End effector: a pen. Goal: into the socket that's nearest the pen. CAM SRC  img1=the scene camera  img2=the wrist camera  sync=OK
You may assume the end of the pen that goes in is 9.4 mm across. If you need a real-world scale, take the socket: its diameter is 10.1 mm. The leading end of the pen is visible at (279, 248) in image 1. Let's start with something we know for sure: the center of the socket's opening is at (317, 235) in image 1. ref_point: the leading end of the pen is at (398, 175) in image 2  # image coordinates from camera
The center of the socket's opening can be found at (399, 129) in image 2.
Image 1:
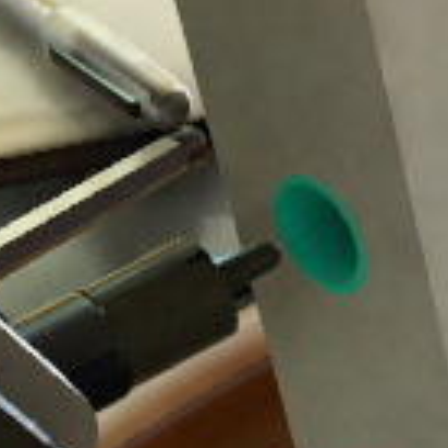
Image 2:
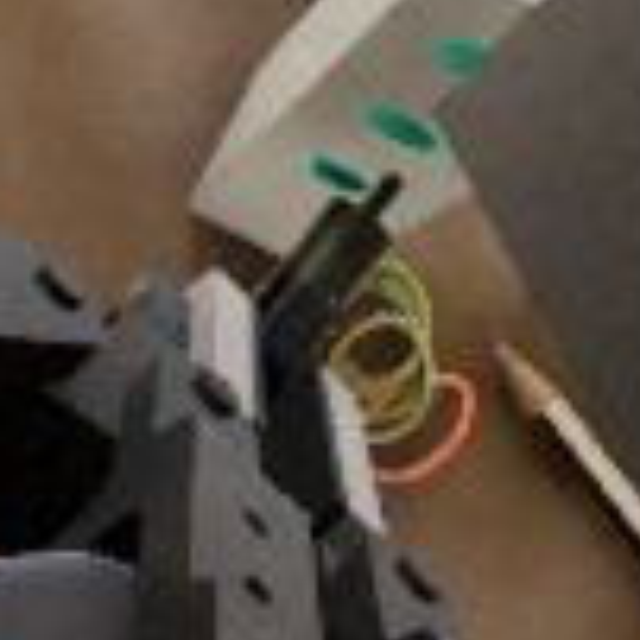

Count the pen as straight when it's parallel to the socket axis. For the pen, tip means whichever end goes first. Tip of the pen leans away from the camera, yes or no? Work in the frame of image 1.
No

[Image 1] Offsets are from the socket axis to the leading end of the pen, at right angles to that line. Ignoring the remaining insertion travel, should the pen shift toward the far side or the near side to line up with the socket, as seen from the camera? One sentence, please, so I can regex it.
It should shift toward the far side.

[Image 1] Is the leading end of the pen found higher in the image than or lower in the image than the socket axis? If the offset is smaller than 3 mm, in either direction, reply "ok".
ok
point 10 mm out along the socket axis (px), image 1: (237, 285)
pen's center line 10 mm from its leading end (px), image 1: (182, 299)
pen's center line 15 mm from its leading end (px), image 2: (323, 270)
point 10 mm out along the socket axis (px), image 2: (367, 199)
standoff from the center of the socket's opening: 6.0 mm
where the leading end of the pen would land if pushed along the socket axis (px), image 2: (418, 133)
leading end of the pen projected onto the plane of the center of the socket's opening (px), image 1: (327, 218)
